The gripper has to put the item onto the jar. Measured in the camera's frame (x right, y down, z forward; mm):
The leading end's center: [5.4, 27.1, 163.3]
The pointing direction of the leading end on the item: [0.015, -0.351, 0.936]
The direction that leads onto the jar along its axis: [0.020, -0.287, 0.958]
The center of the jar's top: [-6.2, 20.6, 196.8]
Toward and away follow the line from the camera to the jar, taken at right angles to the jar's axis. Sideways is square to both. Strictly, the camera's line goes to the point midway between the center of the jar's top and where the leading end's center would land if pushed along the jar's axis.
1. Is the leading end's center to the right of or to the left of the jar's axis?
Right
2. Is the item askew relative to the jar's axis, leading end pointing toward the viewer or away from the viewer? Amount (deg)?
4° toward
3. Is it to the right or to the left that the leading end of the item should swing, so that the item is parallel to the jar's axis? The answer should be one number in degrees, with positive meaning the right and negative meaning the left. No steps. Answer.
0
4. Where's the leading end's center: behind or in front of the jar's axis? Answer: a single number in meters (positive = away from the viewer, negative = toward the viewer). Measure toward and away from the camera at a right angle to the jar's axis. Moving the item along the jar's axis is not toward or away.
-0.0040
